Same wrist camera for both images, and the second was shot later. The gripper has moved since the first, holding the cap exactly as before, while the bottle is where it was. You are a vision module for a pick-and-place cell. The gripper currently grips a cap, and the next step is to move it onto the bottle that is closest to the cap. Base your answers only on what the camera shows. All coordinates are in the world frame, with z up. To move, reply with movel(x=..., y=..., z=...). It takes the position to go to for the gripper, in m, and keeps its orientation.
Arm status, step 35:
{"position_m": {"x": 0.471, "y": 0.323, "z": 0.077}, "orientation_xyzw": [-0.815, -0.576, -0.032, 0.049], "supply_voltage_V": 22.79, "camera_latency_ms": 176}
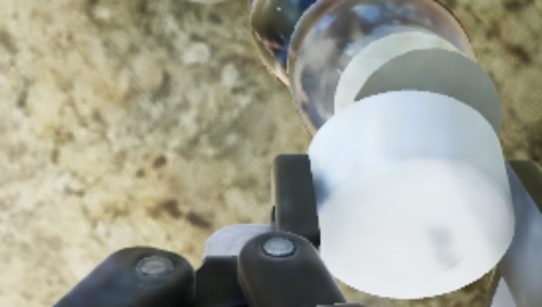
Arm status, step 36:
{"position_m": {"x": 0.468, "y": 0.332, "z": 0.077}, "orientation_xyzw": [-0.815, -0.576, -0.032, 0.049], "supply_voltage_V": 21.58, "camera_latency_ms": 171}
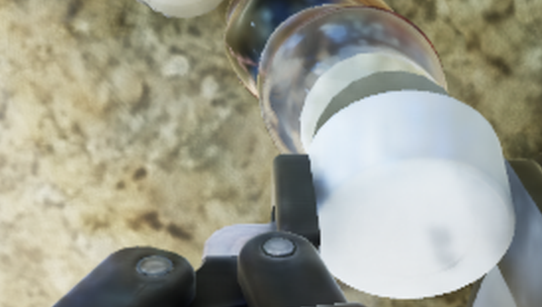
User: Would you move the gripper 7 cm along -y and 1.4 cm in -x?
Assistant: movel(x=0.454, y=0.262, z=0.077)

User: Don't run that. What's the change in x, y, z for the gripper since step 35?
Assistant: {"x": -0.003, "y": 0.009, "z": 0.000}
